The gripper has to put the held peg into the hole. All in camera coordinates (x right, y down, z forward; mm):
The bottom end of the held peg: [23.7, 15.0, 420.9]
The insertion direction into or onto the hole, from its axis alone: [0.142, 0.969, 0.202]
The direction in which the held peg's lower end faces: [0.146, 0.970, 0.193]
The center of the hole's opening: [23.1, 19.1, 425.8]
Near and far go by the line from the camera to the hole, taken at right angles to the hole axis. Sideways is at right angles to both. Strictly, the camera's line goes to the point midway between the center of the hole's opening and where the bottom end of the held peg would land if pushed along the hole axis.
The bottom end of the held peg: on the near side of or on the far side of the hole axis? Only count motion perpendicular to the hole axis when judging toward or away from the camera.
near side
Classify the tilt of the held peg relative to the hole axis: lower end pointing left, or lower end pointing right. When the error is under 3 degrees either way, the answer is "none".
none
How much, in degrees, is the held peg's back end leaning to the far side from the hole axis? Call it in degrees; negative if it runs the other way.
0
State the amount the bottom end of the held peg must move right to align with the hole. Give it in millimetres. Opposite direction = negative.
-1
